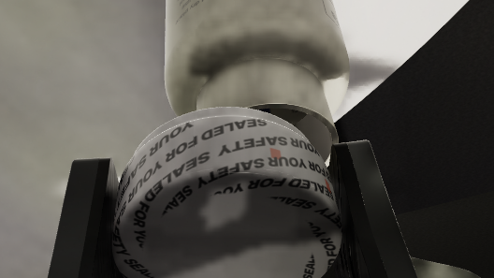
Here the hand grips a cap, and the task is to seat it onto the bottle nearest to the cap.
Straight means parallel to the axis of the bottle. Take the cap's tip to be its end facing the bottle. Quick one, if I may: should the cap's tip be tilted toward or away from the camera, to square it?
Toward
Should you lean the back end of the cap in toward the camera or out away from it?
away
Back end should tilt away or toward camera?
away
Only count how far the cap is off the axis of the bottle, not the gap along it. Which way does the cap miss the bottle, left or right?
left
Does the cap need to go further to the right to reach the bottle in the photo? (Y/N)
Y
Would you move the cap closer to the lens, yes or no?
No
